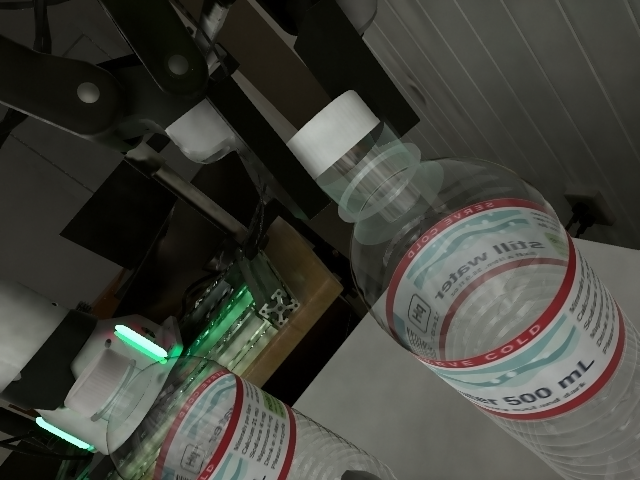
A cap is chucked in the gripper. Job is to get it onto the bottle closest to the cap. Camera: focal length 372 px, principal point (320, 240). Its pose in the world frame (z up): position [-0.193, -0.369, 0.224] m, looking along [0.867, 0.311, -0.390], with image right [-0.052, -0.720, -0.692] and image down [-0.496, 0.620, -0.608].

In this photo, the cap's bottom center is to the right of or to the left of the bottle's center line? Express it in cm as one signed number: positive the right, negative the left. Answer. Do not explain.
-0.22
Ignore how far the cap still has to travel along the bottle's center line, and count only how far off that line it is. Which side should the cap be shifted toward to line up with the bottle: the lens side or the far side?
the lens side
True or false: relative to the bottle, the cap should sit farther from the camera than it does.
False
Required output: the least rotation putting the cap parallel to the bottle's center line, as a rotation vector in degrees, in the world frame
[-2, -15, 0]
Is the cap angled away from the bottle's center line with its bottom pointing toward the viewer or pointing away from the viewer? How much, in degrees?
Toward, 15 deg
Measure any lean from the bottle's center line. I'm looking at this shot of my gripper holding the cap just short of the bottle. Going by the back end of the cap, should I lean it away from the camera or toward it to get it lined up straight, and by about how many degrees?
Toward the camera, 15°
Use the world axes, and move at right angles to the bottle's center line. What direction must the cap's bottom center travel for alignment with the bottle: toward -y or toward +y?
-y
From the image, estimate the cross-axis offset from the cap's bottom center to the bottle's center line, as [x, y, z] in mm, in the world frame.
[-2.2, -2.5, 0.0]
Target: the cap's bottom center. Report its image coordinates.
(340, 155)
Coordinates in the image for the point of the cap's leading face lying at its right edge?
(380, 121)
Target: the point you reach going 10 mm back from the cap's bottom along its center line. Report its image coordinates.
(316, 126)
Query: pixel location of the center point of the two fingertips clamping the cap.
(353, 174)
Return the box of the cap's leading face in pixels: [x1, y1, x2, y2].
[302, 121, 380, 188]
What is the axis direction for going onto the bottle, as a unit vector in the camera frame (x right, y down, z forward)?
[0.69, 0.61, 0.39]
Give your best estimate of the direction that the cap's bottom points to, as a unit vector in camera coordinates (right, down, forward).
[0.65, 0.74, 0.16]
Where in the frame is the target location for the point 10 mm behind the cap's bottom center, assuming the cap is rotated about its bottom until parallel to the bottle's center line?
(315, 129)
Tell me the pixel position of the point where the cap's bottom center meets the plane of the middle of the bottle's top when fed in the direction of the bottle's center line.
(366, 183)
